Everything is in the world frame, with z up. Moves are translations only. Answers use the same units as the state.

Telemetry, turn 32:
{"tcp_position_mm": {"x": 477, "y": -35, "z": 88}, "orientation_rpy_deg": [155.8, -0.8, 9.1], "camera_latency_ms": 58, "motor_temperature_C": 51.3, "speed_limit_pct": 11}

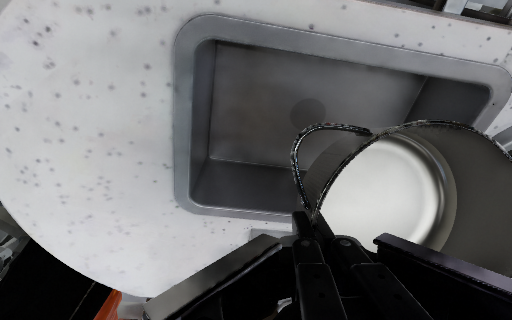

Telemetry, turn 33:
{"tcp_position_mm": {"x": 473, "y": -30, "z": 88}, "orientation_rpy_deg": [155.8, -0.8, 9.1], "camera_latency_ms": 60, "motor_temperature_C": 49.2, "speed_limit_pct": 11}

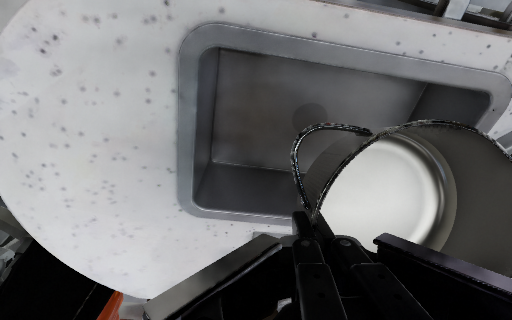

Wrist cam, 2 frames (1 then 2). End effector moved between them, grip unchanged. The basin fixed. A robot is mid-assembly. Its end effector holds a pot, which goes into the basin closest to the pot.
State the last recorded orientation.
[155.8, -0.8, 9.1]

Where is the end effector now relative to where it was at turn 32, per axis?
{"x": -4, "y": 5, "z": 0}

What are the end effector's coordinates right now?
{"x": 473, "y": -30, "z": 88}

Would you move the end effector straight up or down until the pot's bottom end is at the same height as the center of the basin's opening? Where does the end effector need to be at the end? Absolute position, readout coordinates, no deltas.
{"x": 473, "y": -30, "z": 42}
